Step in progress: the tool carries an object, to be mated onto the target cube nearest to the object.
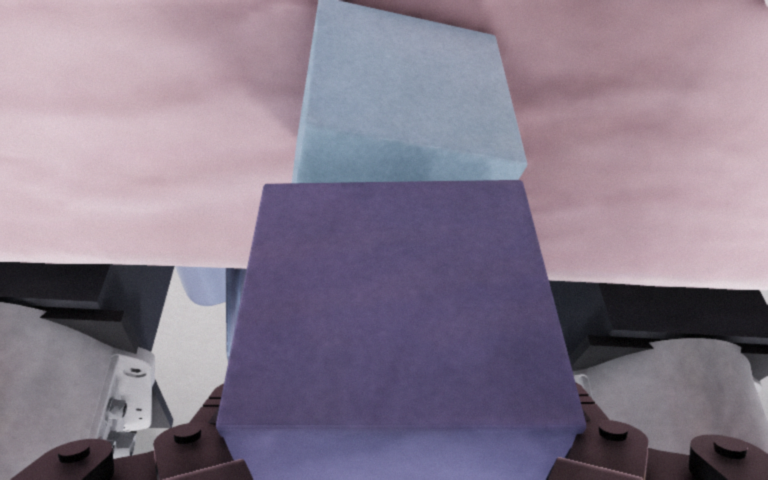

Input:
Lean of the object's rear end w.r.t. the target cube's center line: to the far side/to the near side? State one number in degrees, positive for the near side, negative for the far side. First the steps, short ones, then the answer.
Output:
Leading end at [393, 264]
50 mm back along its center line: [395, 412]
If it were straight, that would be at [399, 418]
The difference has a component of 6.3 px to the near side
At about 1.42 px/mm, that's 6.3 / 1.42 = 4.4 mm
Its rear end leans asin(4.4 / 50) = 5° that way, so its leading end points to the far side
=> 5
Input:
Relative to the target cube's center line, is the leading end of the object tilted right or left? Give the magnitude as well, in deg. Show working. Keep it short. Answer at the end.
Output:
Leading end at [393, 264]
50 mm back along its center line: [395, 412]
If it were straight, that would be at [399, 418]
The difference has a component of 3.1 px left
At about 3.86 px/mm, that's 3.1 / 3.86 = 0.8 mm
Its rear end leans asin(0.8 / 50) = 1° that way, so its leading end points right
=> right, 1 degree
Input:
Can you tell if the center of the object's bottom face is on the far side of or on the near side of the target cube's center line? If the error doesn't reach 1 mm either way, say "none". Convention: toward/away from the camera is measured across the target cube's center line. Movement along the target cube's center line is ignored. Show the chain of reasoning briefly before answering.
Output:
Leading end at [393, 264], target cube at [392, 219]
Gap along the axis ≈ 18.7 mm
Pushed straight on, it lands at [392, 219]
Its miss has a component of 0.1 px to the near side
Scale that way ≈ 1.91 px/mm
Offset = 0.1 / 1.91 = 0.1 mm
=> none
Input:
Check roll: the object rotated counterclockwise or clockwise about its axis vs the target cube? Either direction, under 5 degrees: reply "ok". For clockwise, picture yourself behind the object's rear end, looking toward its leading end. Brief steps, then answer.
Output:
Across its leading end, its midline runs from [283, 265] to [505, 262]
Matched to the target cube, that would run from [282, 246] to [497, 281]
So it's rolled about 15° counterclockwise
=> counterclockwise
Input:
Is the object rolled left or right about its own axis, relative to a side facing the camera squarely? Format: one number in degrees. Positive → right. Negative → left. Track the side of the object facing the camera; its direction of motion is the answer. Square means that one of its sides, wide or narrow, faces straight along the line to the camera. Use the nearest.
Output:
0
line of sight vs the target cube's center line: 49 degrees
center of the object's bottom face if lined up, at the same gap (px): [394, 264]
